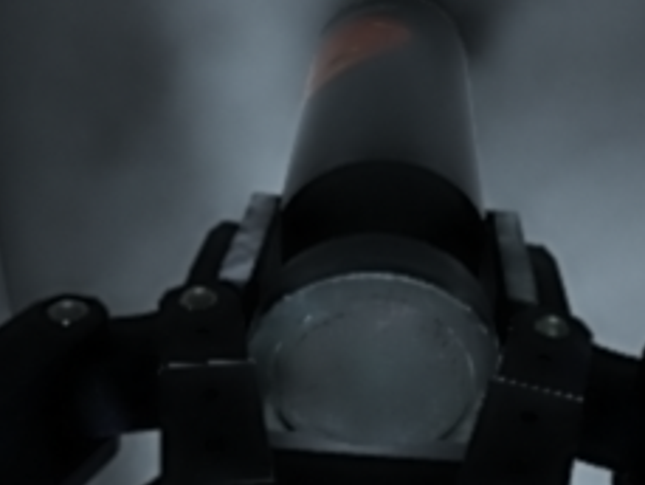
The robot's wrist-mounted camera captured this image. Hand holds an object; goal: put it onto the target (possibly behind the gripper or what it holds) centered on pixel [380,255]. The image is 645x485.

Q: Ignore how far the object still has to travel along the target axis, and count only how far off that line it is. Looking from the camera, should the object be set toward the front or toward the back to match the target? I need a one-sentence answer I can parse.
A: It should be set toward the front.
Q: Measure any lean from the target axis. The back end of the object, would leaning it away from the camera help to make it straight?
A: Yes
